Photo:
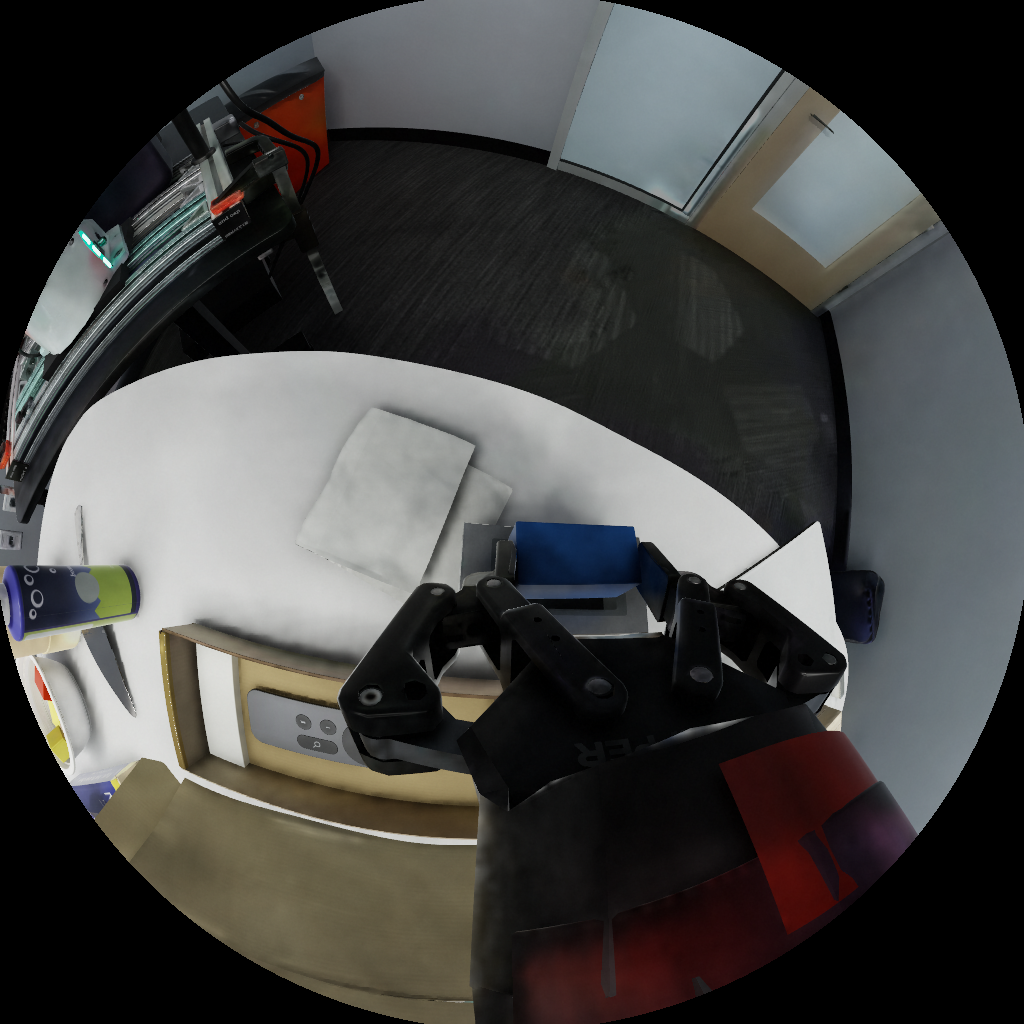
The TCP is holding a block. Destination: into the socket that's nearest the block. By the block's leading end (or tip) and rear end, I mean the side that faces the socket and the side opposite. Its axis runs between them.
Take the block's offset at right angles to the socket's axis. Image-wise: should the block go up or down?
Down
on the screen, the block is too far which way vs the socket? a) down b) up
b
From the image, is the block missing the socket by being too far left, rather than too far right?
Yes
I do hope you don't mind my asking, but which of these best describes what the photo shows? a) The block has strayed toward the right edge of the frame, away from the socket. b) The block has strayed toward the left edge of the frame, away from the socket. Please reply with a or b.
b
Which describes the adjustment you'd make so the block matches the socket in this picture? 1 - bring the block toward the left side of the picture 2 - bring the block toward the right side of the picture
2
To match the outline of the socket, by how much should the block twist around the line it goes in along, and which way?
Clockwise, 3°.
